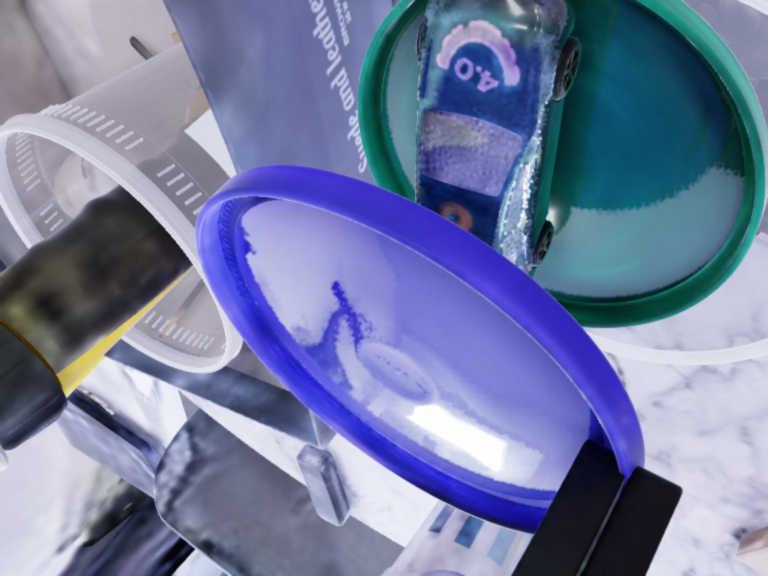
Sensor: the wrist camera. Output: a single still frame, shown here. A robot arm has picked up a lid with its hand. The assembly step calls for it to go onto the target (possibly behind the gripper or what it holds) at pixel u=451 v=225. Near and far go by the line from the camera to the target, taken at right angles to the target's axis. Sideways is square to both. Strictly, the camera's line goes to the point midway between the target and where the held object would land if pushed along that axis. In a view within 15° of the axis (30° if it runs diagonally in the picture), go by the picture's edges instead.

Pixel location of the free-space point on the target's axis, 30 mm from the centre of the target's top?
(367, 331)

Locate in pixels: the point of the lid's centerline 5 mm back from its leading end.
(393, 374)

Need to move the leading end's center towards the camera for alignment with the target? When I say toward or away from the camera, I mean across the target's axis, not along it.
yes

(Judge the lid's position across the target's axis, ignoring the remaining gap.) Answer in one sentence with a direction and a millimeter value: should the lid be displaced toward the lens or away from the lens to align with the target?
It should be displaced 6.2 mm toward the lens.

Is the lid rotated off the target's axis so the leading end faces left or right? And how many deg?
0°

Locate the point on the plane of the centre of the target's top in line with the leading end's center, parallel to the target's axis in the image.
(471, 267)

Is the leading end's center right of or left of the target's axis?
right

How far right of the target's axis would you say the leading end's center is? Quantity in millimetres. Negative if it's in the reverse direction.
8.1

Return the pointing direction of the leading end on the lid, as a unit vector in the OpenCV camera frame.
[0.56, -0.69, 0.46]

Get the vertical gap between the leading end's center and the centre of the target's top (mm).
24.8 mm

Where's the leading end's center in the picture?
(409, 353)

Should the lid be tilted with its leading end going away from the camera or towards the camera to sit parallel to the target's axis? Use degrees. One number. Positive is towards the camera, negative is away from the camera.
-7

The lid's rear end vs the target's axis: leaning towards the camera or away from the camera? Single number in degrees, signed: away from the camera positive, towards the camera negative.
7
